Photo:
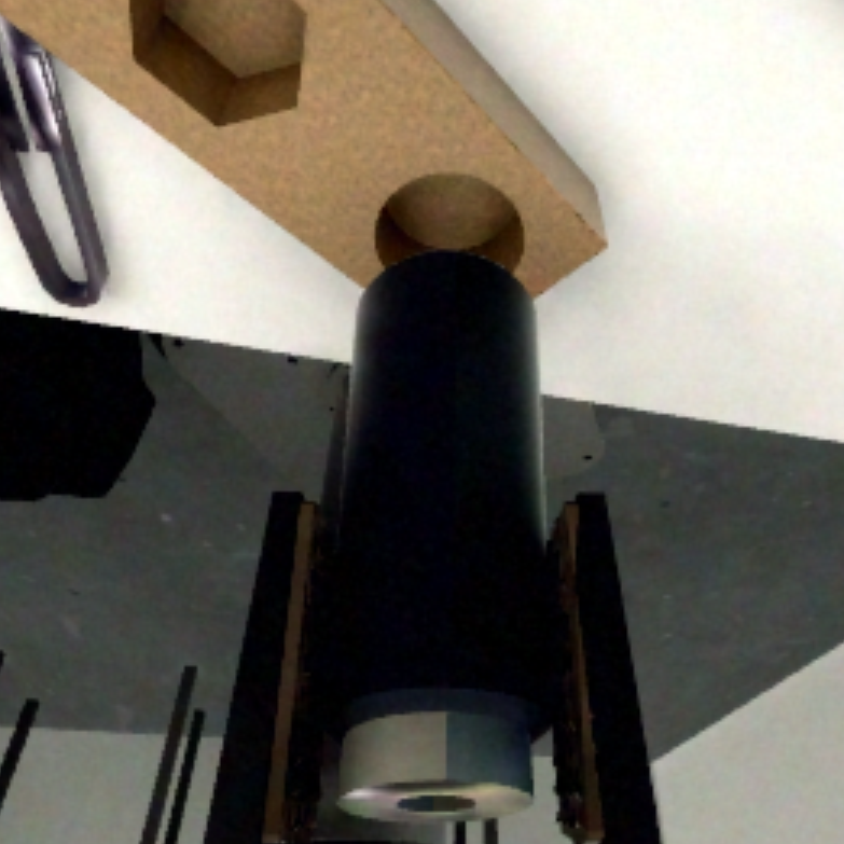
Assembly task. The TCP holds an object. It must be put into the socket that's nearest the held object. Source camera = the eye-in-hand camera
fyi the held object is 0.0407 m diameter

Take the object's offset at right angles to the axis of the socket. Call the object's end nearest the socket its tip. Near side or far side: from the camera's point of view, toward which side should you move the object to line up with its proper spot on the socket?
Far side
